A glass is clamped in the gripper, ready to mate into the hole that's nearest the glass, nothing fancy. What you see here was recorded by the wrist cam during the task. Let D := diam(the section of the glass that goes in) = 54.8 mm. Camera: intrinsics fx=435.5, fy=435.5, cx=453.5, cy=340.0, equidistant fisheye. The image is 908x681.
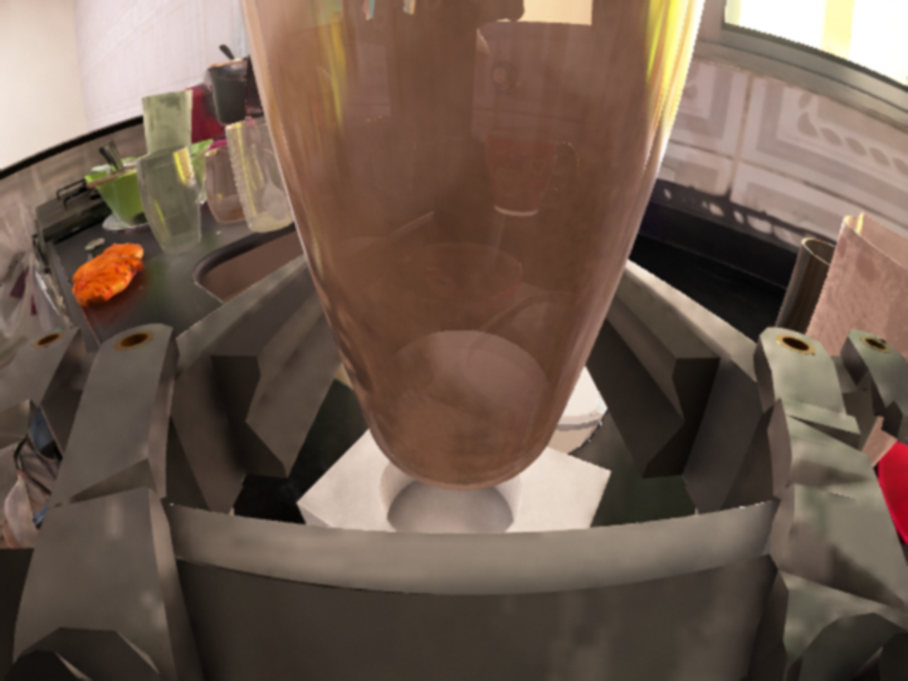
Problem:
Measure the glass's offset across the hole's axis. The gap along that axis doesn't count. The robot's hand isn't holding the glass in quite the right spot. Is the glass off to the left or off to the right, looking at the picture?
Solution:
It's off to the right.

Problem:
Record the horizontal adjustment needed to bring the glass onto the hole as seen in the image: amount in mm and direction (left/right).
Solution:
2.7 mm left

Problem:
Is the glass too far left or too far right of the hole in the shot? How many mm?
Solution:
Right, 2.7 mm

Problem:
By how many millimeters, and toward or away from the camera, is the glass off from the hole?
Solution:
12.9 mm toward the camera.

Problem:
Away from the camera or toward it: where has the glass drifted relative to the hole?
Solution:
Toward it

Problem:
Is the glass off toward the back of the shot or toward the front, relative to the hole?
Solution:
Toward the front

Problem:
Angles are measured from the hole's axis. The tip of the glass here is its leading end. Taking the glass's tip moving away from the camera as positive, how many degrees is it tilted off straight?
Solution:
9°
